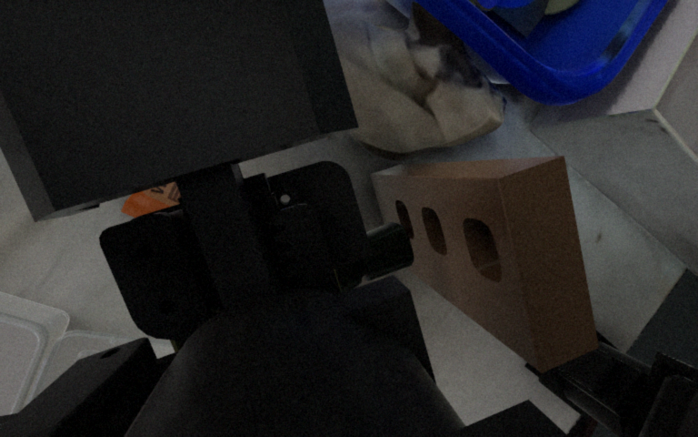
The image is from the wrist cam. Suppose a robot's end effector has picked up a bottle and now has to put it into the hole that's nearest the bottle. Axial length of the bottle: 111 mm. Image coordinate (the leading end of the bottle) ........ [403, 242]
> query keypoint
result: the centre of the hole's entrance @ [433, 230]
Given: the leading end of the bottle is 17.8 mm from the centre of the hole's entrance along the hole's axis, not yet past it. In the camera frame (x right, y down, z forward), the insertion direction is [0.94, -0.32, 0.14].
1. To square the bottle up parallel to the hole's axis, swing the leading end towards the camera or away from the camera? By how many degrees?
7° towards
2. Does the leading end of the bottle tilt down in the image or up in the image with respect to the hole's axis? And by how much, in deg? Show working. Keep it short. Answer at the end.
Leading end at [403, 242]
30 mm back along its center line: [349, 263]
If it were straight, that would be at [347, 262]
The difference has a component of 1.2 px down in the image
At about 2.07 px/mm, that's 1.2 / 2.07 = 0.6 mm
Its tail end leans asin(0.6 / 30) = 1° that way, so its leading end points up in the image
=> 1° up
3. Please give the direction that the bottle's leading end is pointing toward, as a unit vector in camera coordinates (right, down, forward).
[0.91, -0.31, 0.26]
